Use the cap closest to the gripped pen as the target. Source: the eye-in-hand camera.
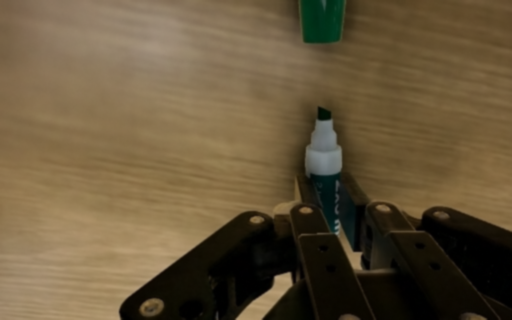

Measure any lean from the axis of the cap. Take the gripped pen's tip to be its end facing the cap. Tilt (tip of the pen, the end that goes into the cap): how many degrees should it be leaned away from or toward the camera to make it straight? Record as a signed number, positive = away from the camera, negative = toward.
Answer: -6°
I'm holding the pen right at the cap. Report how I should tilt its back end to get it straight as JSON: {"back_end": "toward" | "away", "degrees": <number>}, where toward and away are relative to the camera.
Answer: {"back_end": "away", "degrees": 6}
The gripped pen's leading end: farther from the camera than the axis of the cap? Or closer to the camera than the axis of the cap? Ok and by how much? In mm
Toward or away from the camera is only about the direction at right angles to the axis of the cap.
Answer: Can't tell exactly from this view: probably between 9 mm closer and 7 mm farther. A closer look or another angle would help.
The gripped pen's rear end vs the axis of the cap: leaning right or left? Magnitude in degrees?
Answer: 0°
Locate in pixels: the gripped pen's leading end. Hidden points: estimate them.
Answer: (322, 106)
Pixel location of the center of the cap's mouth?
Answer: (321, 41)
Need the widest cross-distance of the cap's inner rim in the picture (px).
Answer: 34
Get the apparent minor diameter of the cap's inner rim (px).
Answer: 4
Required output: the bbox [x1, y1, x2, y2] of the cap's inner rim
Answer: [304, 39, 338, 43]
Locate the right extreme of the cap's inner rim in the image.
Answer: (338, 40)
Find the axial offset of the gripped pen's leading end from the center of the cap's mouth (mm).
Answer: 28
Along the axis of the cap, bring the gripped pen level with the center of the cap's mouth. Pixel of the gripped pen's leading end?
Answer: (323, 40)
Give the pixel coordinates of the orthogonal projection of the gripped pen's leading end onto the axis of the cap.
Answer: (320, 107)
